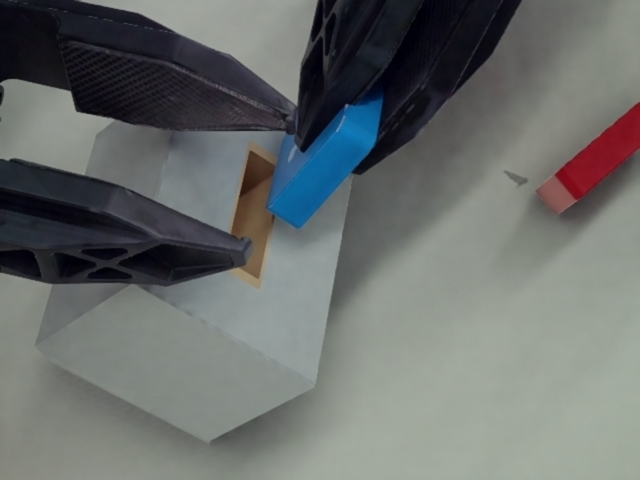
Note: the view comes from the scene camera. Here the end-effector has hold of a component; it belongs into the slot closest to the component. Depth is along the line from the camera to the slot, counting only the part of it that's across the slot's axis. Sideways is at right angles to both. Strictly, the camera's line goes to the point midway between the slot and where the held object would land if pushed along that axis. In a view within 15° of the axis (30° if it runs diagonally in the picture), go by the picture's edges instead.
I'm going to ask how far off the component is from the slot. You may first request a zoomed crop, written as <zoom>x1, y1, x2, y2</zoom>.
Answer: <zoom>80, 30, 400, 350</zoom>
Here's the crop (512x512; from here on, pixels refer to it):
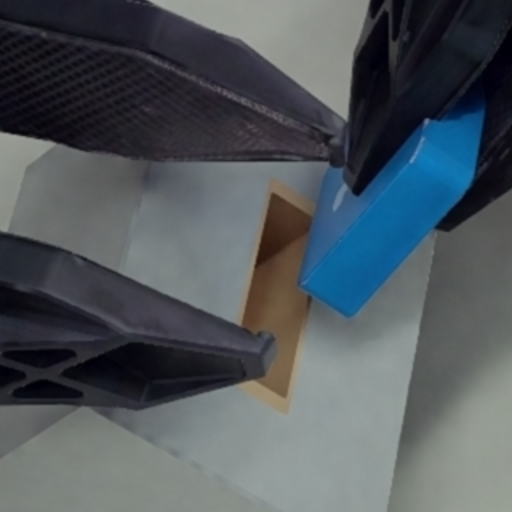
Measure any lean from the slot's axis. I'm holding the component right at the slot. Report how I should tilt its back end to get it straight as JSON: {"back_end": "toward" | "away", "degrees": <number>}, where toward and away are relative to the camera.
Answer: {"back_end": "toward", "degrees": 9}
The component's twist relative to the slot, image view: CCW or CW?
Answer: CW
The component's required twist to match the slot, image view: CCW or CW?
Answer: CCW
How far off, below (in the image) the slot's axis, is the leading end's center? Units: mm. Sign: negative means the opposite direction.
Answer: -1
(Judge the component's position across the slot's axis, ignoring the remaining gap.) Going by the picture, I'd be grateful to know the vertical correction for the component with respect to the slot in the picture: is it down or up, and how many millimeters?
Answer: Down, 1 mm
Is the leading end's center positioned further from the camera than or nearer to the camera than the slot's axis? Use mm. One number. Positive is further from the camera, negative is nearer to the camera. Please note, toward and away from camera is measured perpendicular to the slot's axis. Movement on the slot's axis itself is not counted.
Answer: 11
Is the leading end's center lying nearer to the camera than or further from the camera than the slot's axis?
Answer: Further
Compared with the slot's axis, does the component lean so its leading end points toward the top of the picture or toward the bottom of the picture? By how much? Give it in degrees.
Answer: Down, 13°
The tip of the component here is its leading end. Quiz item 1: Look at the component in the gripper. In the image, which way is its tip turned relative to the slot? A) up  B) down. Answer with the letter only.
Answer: B
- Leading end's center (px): [334, 246]
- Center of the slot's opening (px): [278, 293]
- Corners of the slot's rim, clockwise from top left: [271, 191], [323, 223], [286, 399], [231, 367]
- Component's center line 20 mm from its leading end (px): [410, 159]
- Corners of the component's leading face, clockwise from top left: [323, 171], [372, 203], [346, 325], [293, 292]
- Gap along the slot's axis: 4 mm
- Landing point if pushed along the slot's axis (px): [318, 256]
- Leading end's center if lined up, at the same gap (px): [294, 283]
